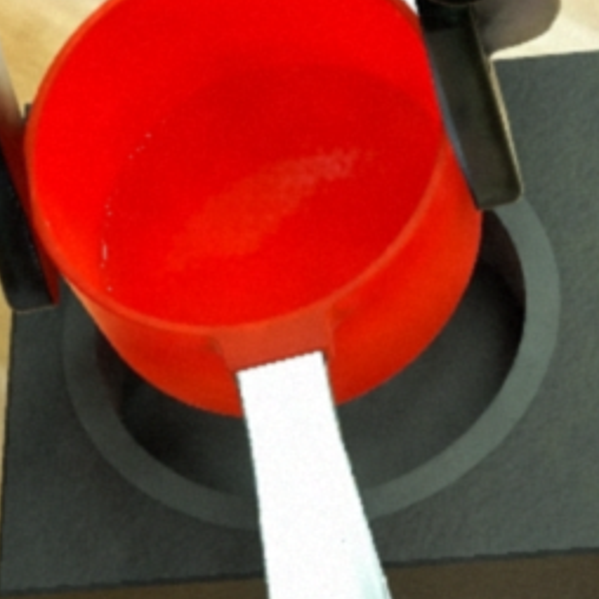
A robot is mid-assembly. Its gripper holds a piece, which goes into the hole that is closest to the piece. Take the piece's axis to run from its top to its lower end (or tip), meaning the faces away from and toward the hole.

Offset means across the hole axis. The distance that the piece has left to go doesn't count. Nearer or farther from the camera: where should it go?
nearer
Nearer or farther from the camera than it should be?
farther
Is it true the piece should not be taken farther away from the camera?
Yes
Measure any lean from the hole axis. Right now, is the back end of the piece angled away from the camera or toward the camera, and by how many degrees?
Toward the camera, 8 degrees
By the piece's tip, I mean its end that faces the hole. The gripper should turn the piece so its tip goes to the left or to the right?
So the tip goes to the left.
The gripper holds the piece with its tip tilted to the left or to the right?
The tip is tilted to the right.
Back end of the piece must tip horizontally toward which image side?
Right
